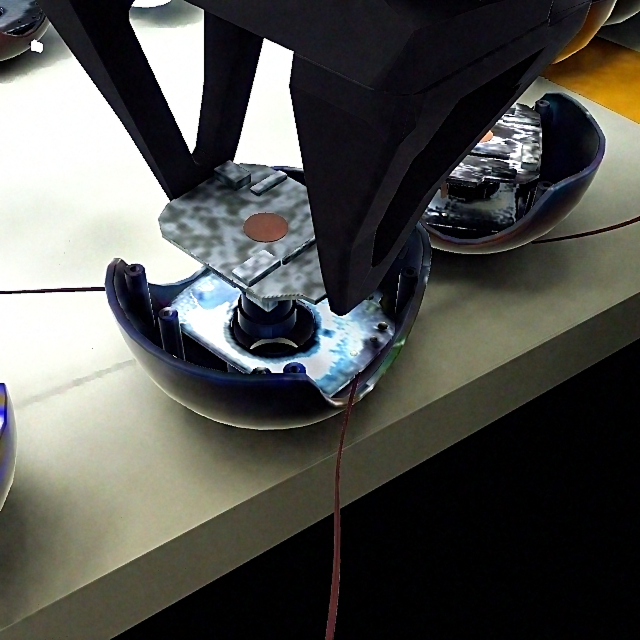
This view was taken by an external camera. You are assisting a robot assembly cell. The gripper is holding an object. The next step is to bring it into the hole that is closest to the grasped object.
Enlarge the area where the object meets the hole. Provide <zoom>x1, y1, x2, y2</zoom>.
<zoom>160, 170, 430, 440</zoom>
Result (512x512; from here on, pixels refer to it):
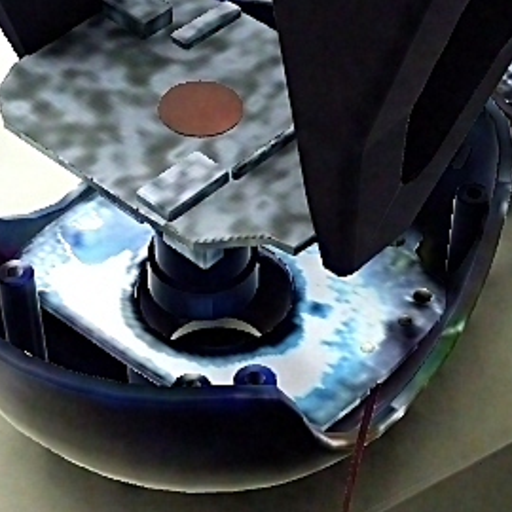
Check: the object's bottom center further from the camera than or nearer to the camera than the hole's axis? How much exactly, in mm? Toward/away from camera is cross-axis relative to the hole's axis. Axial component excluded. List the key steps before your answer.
Bottom at x=203, y=282, hole at x=214, y=288
Gap along the axis ≈ 3.2 mm
Pushed straight in, it lands at x=204, y=298
Its miss has a component of 9.1 px nearer to the camera
Scale that way ≈ 4.62 px/mm
Offset = 9.1 / 4.62 = 2.0 mm
Final answer: 2.0 mm nearer
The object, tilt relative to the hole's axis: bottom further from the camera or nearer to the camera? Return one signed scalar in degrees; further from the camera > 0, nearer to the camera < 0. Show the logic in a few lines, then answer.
Bottom at x=203, y=282
30 mm back along its center line: x=201, y=128
If it were straight, that would be at x=197, y=118
The difference has a component of 9.6 px nearer to the camera
At about 4.56 px/mm, that's 9.6 / 4.56 = 2.1 mm
Its top leans asin(2.1 / 30) = 4° that way, so its bottom points further from the camera
Final answer: 4
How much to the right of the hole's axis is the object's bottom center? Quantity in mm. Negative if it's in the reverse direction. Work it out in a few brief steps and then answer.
Bottom at x=203, y=282, hole at x=214, y=288
Gap along the axis ≈ 3.2 mm
Pushed straight in, it lands at x=204, y=298
Its miss has a component of 11.0 px to the left
Scale that way ≈ 6.69 px/mm
Offset = 11.0 / 6.69 = 1.6 mm
Final answer: -1.6
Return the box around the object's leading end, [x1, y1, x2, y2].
[149, 243, 257, 323]
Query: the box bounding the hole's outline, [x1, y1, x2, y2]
[135, 236, 293, 345]
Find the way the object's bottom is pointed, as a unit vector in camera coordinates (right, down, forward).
[-0.04, 0.68, 0.74]
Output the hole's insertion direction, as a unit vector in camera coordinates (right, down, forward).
[-0.02, 0.73, 0.69]
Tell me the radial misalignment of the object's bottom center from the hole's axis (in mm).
2.6
